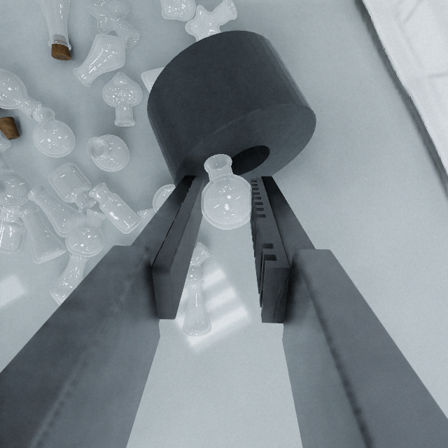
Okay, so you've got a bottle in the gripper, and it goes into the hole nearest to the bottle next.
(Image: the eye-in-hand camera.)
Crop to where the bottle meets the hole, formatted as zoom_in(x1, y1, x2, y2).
zoom_in(80, 80, 300, 300)
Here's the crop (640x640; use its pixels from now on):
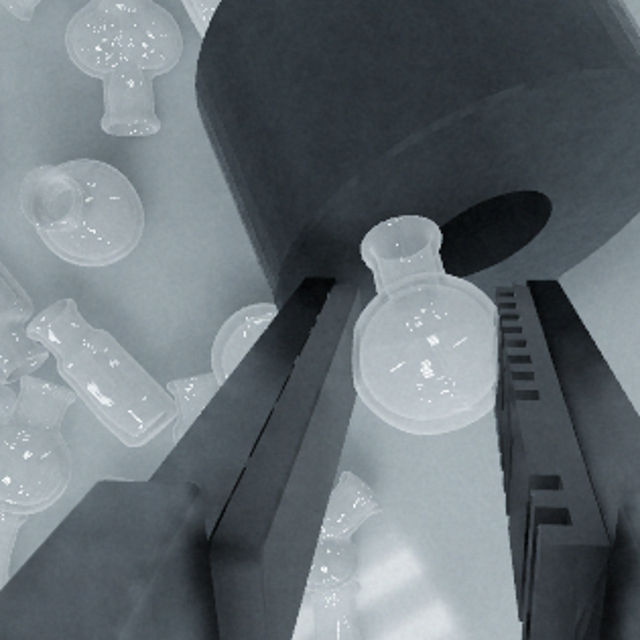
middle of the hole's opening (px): (484,238)
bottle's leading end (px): (399,238)
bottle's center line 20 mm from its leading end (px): (438,387)
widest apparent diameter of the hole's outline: 151 px
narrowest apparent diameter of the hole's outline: 62 px
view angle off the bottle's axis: 57°
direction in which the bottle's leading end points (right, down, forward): [-0.23, -0.91, 0.35]
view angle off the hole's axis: 66°
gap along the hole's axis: 0.9 mm
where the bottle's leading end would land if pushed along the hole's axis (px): (396,232)
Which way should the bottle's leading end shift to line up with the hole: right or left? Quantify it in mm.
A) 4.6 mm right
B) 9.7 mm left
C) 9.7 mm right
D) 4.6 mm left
C
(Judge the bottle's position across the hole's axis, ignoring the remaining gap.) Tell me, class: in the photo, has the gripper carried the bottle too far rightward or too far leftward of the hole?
It has carried it too far leftward.
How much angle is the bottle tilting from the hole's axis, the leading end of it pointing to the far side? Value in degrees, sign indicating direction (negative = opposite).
7
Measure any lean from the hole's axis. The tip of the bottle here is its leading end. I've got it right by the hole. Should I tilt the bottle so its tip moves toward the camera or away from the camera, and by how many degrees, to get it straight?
Tip toward the camera, 7°
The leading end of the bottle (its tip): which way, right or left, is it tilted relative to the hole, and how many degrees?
Right, 8°
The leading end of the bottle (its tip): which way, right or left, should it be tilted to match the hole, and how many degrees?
Left, 8°
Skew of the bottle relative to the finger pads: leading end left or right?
left
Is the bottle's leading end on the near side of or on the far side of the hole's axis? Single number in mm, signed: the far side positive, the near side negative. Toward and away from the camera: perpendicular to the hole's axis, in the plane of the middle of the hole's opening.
-13.1
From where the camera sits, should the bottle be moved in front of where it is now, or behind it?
behind
